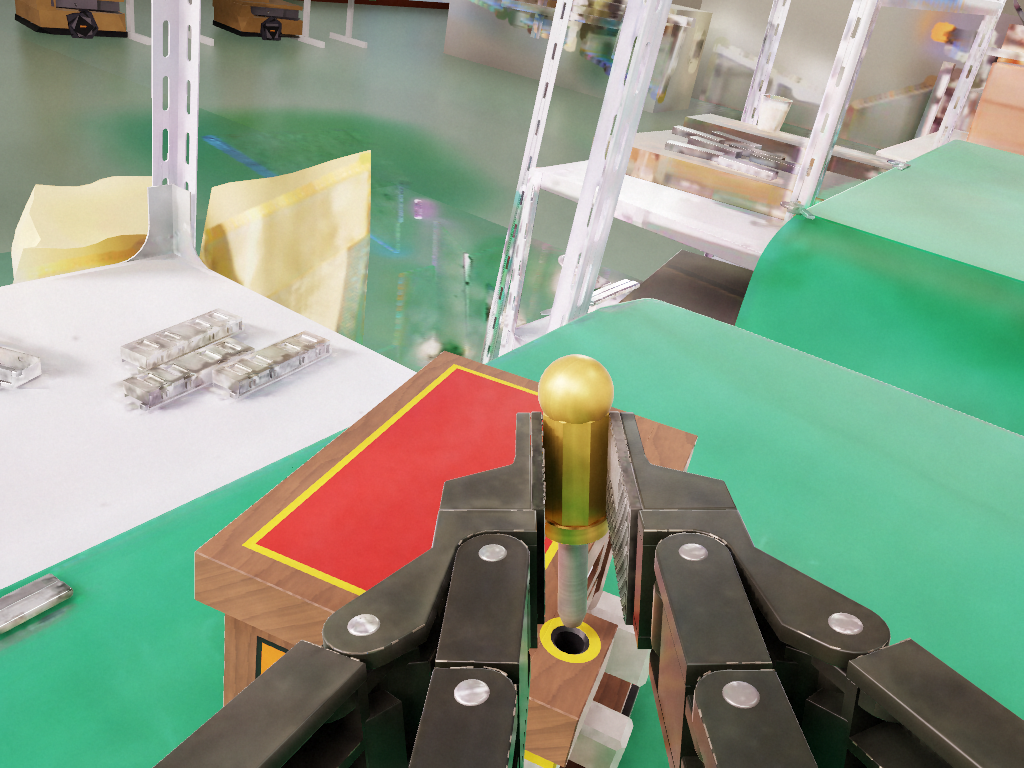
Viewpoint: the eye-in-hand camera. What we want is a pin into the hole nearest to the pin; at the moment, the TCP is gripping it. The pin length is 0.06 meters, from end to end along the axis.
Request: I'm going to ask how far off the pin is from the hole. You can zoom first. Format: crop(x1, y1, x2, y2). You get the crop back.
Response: crop(470, 510, 680, 720)
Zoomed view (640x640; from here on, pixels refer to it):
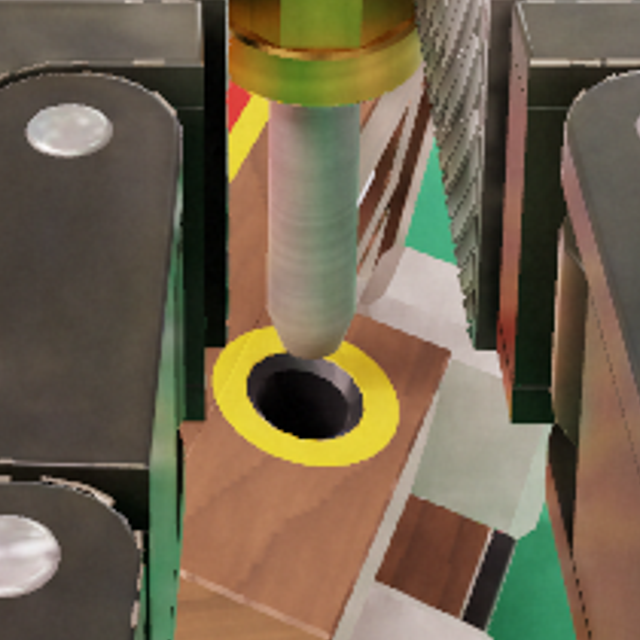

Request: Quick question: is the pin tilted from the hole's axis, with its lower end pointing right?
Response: Yes

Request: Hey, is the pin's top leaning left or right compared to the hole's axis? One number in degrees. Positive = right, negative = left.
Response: -11

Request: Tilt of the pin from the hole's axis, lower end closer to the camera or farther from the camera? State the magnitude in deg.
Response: Closer, 1 deg

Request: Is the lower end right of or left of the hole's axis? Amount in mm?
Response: Left, 1 mm

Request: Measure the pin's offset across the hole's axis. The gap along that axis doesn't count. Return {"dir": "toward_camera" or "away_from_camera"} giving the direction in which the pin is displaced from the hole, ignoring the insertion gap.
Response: {"dir": "away_from_camera"}

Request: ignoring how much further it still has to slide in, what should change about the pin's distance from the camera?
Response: make it closer
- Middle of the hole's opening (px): (305, 394)
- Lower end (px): (310, 342)
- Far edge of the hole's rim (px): (315, 358)
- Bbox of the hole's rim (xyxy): [254, 356, 357, 433]
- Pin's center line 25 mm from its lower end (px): (315, 34)
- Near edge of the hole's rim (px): (295, 431)
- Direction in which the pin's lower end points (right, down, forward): [0.02, 0.91, 0.41]
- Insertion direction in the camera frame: [-0.17, 0.87, 0.46]
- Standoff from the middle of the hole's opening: 3 mm
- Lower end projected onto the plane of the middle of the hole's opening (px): (302, 375)
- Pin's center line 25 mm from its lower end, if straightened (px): (388, 52)
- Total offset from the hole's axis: 2 mm
